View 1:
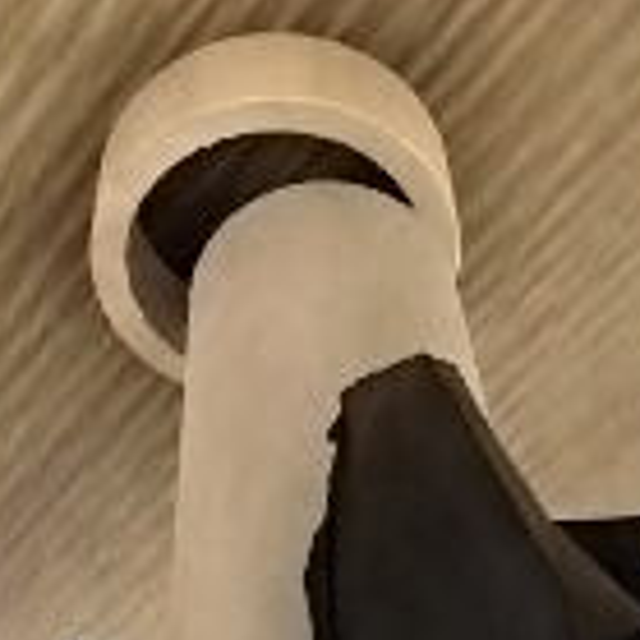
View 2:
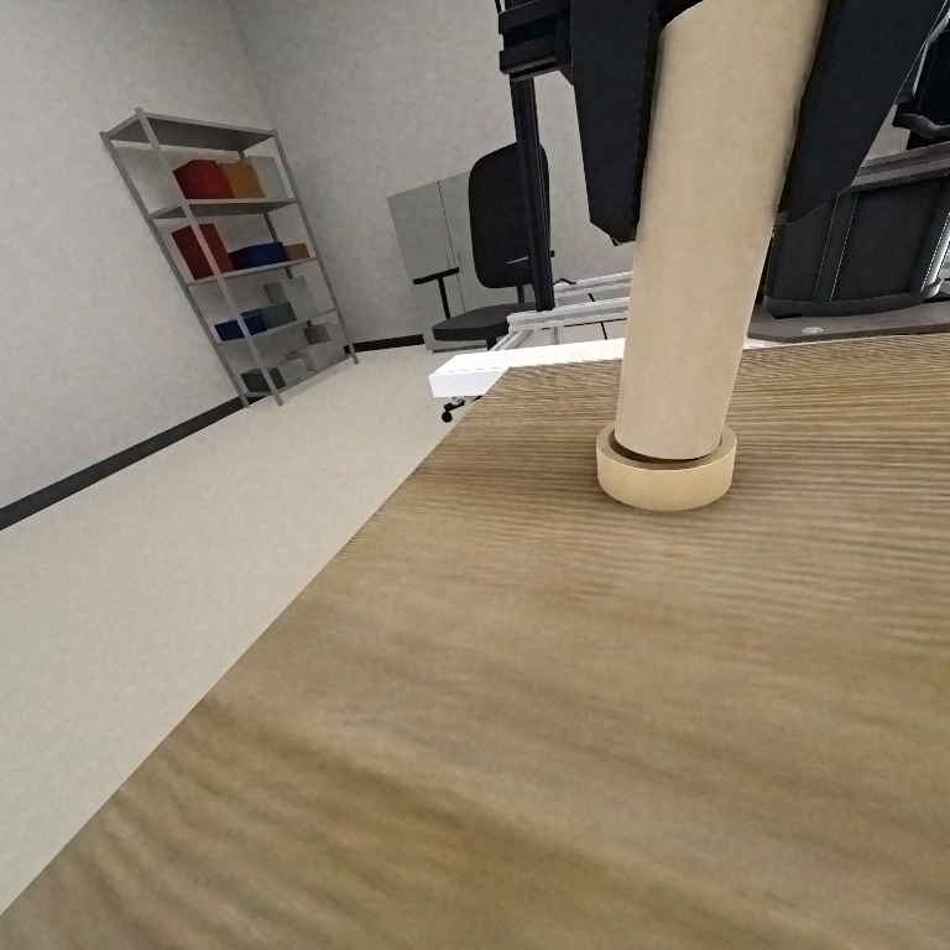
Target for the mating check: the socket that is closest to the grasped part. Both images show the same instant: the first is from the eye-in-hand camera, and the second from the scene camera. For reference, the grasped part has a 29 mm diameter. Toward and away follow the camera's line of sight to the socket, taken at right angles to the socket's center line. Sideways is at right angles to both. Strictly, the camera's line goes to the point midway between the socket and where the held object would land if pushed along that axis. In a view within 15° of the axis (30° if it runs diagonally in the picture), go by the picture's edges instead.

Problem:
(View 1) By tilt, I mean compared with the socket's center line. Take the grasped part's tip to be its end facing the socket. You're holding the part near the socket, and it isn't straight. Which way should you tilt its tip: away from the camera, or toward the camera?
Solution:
toward
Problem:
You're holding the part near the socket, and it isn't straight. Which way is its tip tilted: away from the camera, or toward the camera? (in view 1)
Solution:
away
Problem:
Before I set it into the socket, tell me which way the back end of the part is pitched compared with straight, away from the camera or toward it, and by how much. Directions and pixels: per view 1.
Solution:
Toward the camera by 7°
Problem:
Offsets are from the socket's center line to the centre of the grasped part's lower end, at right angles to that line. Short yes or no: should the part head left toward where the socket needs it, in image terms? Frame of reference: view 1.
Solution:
Yes
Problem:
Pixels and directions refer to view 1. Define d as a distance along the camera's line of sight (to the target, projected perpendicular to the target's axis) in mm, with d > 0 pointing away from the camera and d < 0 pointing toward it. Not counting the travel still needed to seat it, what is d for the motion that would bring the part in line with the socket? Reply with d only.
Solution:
-3.3
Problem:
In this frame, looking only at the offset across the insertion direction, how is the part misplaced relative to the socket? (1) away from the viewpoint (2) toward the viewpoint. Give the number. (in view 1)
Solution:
1
